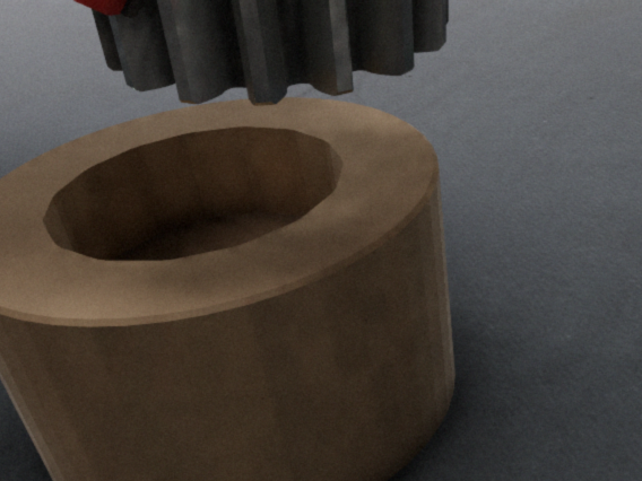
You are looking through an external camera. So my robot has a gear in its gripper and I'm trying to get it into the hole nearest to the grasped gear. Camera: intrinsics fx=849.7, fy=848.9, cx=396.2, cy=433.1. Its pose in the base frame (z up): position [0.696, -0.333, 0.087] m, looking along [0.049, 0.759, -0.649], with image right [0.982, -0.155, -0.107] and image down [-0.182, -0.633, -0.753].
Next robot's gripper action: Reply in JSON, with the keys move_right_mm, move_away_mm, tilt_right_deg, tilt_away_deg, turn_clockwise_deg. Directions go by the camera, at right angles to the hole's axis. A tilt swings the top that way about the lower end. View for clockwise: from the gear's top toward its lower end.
{"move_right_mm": -15.5, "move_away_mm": 8.3, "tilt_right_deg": -3, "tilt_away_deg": 3, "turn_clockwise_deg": 0}
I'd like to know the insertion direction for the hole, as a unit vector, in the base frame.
[0.00, 0.00, -1.00]
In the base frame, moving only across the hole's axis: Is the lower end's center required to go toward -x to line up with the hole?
Yes
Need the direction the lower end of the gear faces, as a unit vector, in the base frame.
[-0.05, 0.05, -1.00]
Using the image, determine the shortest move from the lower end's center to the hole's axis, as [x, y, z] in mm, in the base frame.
[-16.0, 7.2, 0.0]
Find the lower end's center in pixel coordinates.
(279, 39)
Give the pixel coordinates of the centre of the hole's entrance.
(194, 185)
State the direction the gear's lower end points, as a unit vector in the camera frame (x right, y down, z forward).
[0.05, 0.73, 0.68]
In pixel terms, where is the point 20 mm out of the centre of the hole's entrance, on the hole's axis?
(154, 40)
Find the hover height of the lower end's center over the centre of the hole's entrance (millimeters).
20 mm
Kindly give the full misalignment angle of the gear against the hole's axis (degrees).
4 degrees
